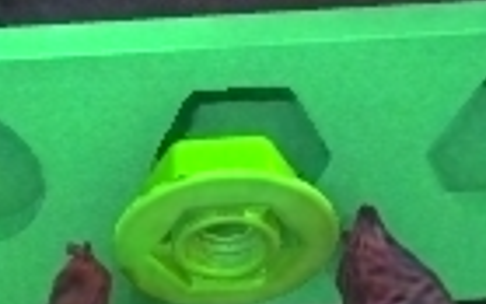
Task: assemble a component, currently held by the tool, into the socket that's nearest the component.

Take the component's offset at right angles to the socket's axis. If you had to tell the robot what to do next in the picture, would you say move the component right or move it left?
I'd say move it right.
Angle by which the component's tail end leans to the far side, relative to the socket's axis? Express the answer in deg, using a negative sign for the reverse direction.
14
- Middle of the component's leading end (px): (220, 190)
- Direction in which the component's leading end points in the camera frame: [-0.07, -0.78, 0.62]
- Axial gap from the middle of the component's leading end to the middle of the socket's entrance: 7.6 mm
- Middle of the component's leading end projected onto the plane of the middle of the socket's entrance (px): (217, 165)
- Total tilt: 14°
